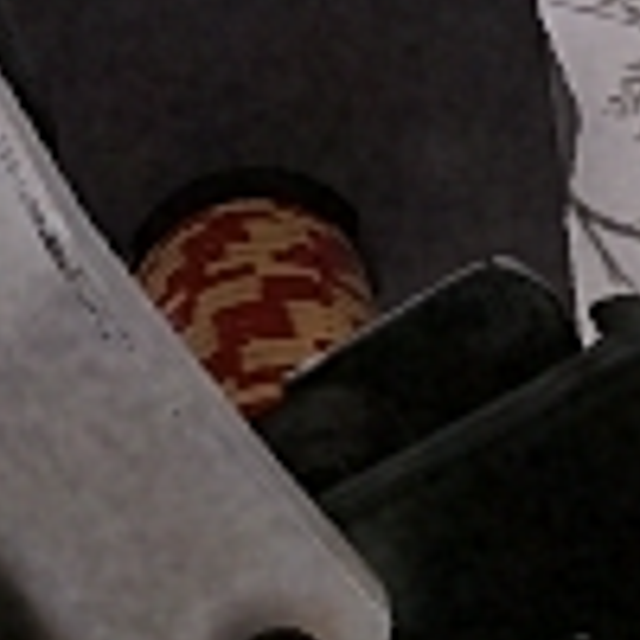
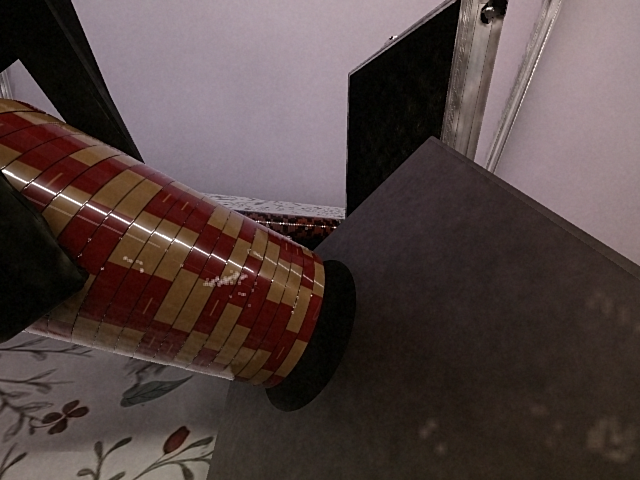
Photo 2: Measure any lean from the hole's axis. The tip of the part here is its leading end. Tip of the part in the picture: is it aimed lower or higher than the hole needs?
higher
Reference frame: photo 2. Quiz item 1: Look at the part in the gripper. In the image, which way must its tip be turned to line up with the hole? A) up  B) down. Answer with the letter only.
B
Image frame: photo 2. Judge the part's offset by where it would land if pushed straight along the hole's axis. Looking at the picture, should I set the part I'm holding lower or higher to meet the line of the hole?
lower
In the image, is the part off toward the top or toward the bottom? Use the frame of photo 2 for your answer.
Top
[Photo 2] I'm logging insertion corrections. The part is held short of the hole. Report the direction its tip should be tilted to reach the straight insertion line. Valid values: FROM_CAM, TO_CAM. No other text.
FROM_CAM
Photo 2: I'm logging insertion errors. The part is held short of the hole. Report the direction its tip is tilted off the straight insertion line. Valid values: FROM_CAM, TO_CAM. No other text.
TO_CAM
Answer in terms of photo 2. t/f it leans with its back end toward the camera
false
